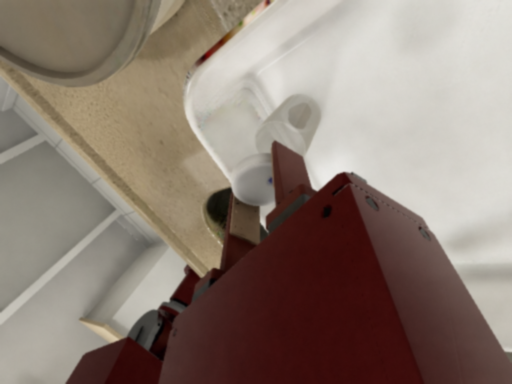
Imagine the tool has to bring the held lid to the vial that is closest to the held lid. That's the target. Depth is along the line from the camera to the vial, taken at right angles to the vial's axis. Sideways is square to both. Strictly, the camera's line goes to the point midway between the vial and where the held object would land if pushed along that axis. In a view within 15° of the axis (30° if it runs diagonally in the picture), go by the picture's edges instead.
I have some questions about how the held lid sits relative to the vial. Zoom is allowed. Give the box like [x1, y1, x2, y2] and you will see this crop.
[230, 90, 370, 230]
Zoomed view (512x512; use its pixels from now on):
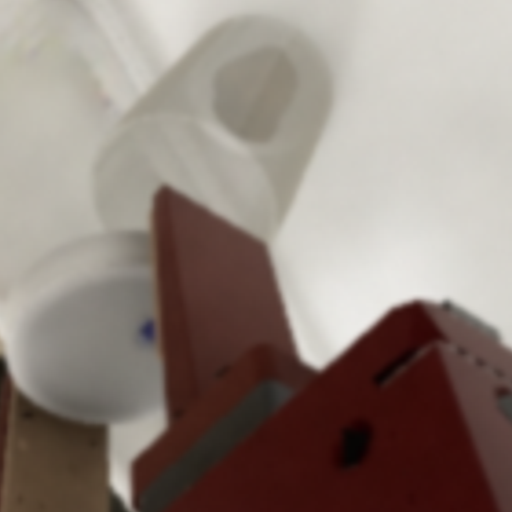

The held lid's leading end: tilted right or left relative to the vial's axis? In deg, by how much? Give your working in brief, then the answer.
Leading end at (117, 318)
10 mm back along its center line: (122, 355)
If it were straight, that would be at (96, 350)
The difference has a component of 24.8 px right
At about 5.4 px/mm, that's 24.8 / 5.4 = 4.6 mm
Its rear end leans asin(4.6 / 10) = 27° that way, so its leading end points left
So: 27° left

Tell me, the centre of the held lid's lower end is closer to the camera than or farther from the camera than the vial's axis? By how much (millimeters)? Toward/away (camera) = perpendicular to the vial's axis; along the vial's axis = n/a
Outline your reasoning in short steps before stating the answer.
Leading end at (117, 318), vial at (179, 206)
Gap along the axis ≈ 22.4 mm
Pushed straight on, it lands at (158, 254)
Its miss has a component of 52.0 px farther from the camera
Scale that way ≈ 3.91 px/mm
Offset = 52.0 / 3.91 = 13.3 mm
So: 13.3 mm farther
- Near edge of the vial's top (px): (228, 131)
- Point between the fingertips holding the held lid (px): (127, 319)
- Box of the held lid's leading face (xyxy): [3, 228, 228, 394]
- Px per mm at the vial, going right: 5.1
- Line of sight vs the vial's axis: 37°
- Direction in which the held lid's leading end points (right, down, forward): [-0.08, -0.73, 0.68]
